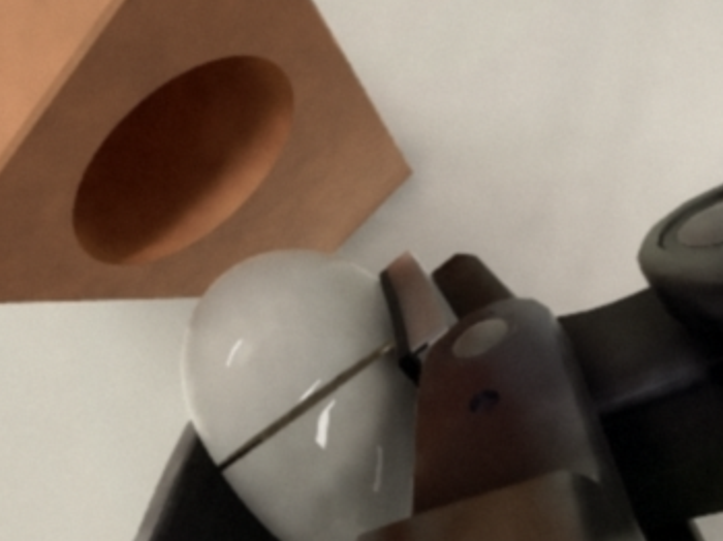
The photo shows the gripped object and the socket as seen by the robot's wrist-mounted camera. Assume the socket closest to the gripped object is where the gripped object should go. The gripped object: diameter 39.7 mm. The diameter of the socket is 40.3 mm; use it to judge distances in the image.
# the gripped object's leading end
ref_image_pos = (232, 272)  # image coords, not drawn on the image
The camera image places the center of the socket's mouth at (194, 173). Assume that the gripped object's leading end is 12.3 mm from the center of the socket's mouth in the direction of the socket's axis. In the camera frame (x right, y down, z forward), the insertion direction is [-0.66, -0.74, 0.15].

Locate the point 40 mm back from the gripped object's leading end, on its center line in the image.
(372, 467)
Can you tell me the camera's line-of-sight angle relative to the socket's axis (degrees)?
61 deg
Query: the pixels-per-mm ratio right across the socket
6.5
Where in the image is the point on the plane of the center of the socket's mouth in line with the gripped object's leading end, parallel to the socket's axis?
(187, 221)
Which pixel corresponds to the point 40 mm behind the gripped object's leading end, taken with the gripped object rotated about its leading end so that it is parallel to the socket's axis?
(391, 453)
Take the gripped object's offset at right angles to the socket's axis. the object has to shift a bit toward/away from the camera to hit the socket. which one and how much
toward, 10 mm
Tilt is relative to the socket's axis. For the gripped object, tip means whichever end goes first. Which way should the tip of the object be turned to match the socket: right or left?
Left
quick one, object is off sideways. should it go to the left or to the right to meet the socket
to the right
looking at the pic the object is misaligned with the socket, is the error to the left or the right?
to the left
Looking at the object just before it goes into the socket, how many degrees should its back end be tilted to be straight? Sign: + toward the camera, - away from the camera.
+3°
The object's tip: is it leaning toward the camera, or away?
toward
